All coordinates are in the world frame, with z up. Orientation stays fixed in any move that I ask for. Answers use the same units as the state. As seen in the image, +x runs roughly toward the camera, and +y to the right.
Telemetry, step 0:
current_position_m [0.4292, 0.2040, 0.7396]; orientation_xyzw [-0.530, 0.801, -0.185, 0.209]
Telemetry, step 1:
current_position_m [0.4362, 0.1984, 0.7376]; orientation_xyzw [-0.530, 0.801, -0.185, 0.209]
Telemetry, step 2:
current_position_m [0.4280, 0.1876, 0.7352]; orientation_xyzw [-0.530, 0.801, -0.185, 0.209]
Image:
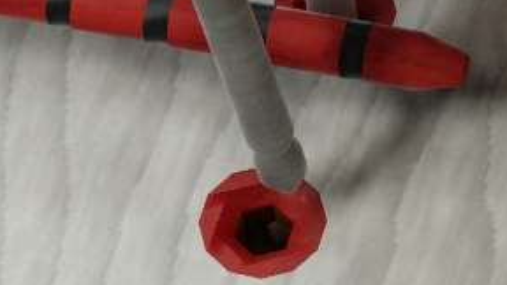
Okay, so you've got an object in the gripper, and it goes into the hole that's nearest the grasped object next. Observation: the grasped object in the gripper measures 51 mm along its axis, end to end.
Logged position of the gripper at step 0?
[0.4292, 0.2040, 0.7396]
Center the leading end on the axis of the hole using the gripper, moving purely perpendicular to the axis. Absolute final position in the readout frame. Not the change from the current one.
[0.4292, 0.1851, 0.7352]
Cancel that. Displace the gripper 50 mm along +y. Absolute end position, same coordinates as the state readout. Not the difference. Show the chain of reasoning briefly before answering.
Now at [0.4280, 0.1876, 0.7352]
Move by [0.0000, 0.0500, 0.0000]
x: 0.4280 + 0.0000 = 0.4280
y: 0.1876 + 0.0500 = 0.2376
z: 0.7352 + 0.0000 = 0.7352
=> [0.4280, 0.2376, 0.7352]
